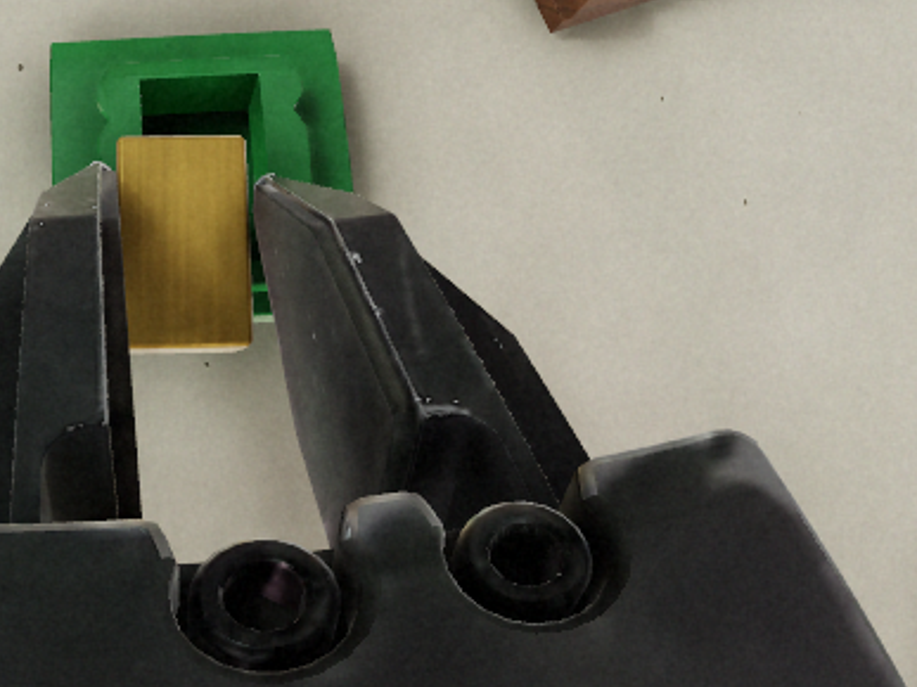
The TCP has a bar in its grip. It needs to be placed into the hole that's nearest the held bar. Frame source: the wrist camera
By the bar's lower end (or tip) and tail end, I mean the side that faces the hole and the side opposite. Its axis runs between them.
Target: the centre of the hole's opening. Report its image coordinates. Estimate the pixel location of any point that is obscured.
(206, 167)
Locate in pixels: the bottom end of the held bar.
(178, 256)
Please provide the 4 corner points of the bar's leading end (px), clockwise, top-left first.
(117, 164), (233, 162), (240, 351), (119, 354)
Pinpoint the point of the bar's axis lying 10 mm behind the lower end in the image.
(182, 244)
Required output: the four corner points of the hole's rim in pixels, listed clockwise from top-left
(138, 78), (259, 72), (277, 261), (148, 269)
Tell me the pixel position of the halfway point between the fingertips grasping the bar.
(178, 204)
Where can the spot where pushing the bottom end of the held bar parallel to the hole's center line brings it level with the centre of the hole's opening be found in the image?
(177, 259)
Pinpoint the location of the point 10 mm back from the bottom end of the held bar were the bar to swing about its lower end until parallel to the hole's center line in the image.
(179, 243)
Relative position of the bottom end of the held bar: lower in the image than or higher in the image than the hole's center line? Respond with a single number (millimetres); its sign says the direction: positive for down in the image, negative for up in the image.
12.9
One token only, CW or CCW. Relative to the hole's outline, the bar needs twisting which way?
CCW
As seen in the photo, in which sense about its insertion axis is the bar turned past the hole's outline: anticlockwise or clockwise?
clockwise
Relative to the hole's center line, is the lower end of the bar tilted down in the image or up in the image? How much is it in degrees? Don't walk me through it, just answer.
Up, 0.9°
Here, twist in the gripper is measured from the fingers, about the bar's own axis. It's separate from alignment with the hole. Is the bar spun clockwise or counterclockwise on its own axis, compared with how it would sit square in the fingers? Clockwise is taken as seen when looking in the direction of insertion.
Clockwise
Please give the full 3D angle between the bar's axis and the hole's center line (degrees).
1.9°
